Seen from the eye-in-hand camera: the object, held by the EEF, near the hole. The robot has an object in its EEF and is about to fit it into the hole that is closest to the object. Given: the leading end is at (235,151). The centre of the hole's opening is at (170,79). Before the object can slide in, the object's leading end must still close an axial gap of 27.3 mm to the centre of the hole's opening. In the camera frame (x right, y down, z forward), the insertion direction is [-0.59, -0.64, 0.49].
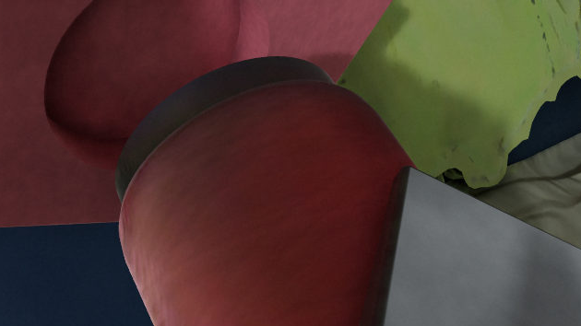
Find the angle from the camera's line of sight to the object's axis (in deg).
56 deg
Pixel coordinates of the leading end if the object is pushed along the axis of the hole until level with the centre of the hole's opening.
(174,80)
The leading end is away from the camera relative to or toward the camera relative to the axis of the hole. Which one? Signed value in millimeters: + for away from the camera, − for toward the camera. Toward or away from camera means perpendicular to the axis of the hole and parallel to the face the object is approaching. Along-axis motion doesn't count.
1.1
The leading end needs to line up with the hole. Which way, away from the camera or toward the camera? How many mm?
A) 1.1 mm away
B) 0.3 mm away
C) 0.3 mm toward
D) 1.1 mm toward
D
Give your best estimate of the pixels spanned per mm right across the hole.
4.2
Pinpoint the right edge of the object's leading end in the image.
(335,86)
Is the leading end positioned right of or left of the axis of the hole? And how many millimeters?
right, 0.7 mm
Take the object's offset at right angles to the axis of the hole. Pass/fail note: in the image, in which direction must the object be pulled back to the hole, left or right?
Left
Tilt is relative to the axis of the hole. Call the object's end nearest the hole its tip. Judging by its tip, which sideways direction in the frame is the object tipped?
Right
